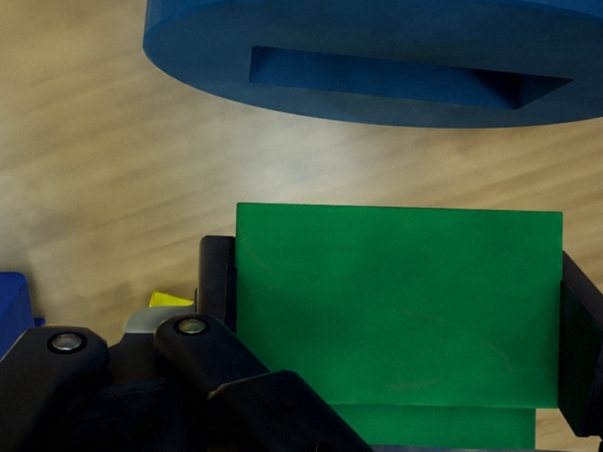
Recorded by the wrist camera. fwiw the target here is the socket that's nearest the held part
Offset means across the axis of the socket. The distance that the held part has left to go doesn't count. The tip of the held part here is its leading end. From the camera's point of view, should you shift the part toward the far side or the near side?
The far side

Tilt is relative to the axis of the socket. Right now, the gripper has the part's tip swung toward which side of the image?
Left

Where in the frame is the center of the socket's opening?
(397, 81)

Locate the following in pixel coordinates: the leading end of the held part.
(386, 211)

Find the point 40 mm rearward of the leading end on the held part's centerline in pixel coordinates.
(381, 403)

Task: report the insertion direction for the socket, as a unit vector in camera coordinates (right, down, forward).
[0.10, -0.99, 0.03]

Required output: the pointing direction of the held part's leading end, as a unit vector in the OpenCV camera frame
[0.03, -1.00, 0.03]

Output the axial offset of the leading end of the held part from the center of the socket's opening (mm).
29.9 mm

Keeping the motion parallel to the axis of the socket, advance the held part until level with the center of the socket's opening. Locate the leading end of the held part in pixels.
(399, 71)
